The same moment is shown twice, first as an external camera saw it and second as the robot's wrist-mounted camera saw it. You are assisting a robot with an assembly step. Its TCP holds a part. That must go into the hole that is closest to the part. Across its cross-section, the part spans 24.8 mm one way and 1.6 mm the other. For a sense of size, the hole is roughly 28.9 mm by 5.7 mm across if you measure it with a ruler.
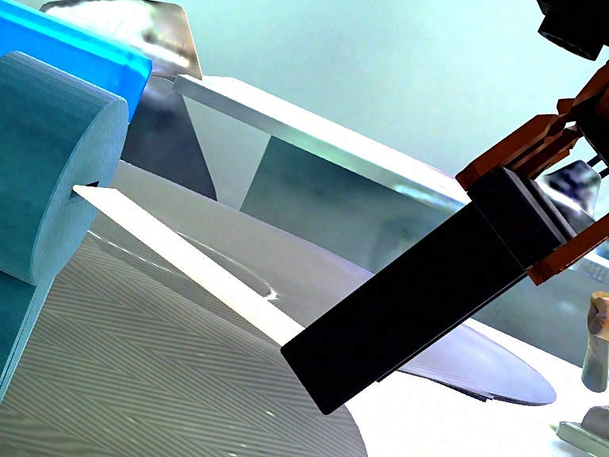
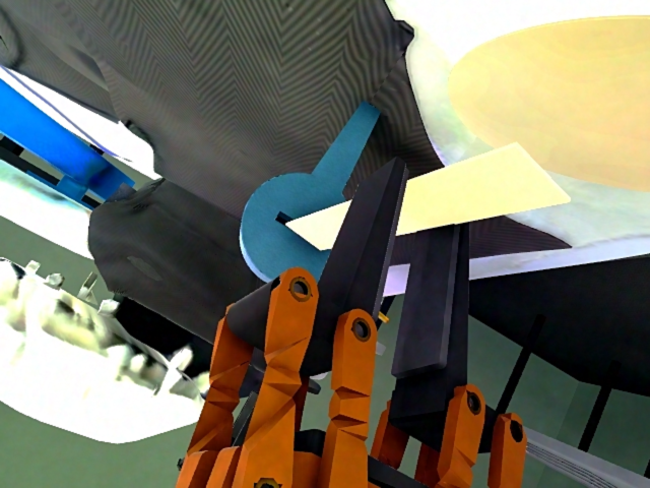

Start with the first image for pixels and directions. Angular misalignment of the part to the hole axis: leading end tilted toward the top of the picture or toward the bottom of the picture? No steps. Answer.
up
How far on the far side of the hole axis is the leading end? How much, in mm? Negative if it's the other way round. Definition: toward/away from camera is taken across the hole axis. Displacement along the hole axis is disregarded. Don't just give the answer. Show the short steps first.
The first image: leading end at (94, 188), hole at (83, 193)
The second image: leading end at (303, 236), hole at (299, 228)
Let g be the gap along the axis, d the offset away from the first image's camera, and s the offset downward in the first image
s ≈ -2.6 mm
In the first image it looks 2.5 mm out along the axis: 0.97 g + 0.23 d = 2.5
In the second image it looks 4.5 mm across the axis (right is positive): -1.0 d - 0.03 s = 4.5
Solving: g = 3.6 mm, d = -4.4 mm
Answer: -4.4
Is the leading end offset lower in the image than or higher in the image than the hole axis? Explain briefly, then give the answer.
Leading end at (94, 188), hole at (83, 193)
Gap along the axis ≈ 3.6 mm
Pushed straight in, it lands at (83, 183)
Its miss has a component of 8.5 px toward the top of the picture
Scale that way ≈ 3.25 px/mm
Offset = 8.5 / 3.25 = 2.6 mm
Answer: higher
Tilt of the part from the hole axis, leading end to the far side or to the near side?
far side
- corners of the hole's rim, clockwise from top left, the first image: (72, 189), (99, 180), (93, 196), (65, 206)
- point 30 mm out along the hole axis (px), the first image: (170, 232)
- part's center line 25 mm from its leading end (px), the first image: (155, 234)
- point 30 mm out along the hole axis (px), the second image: (309, 219)
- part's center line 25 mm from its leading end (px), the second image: (326, 230)
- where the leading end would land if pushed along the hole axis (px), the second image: (302, 237)
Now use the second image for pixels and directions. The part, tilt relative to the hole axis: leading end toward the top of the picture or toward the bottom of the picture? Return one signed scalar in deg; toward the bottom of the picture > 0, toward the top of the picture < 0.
0
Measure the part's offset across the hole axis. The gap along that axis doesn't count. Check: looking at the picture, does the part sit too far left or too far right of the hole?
Too far right
